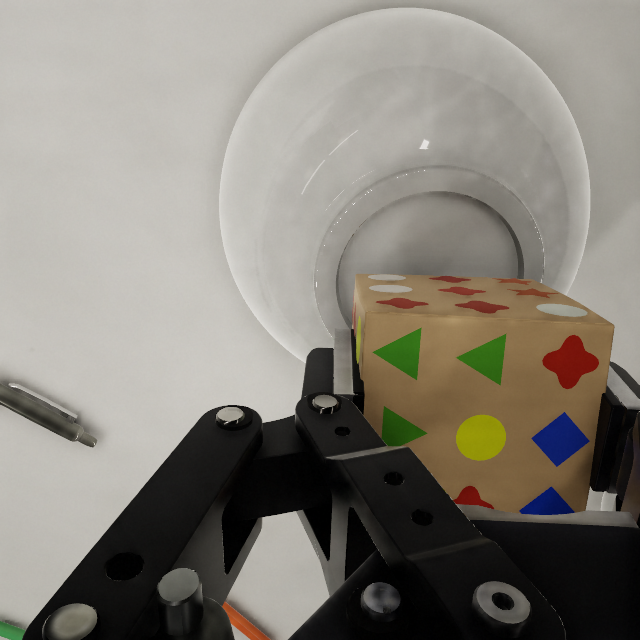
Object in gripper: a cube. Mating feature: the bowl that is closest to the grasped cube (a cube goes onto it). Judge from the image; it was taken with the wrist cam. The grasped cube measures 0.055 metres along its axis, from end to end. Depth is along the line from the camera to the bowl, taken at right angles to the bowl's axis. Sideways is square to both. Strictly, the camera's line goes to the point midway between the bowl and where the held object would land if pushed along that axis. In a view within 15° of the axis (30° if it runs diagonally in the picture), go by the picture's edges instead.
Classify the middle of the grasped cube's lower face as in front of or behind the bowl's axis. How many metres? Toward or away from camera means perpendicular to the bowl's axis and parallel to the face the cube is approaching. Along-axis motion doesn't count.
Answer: Behind, 0.0172 m
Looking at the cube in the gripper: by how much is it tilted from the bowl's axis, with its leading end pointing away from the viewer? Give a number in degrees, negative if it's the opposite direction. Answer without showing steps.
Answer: 14
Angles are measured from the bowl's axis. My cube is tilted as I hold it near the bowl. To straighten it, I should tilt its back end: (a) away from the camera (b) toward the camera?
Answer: a
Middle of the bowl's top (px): (428, 279)
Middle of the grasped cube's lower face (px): (437, 361)
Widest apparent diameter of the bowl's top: 185 px
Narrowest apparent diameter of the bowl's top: 162 px
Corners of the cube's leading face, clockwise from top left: (354, 272), (534, 278), (515, 444), (347, 438)
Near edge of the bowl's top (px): (396, 197)
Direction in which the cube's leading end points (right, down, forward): [0.02, -0.24, 0.97]
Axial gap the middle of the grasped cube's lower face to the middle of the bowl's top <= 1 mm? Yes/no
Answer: No
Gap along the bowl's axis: 0.0203 m
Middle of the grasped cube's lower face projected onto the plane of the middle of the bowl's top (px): (426, 329)
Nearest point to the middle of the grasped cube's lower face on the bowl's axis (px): (440, 307)
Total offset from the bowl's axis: 0.0184 m
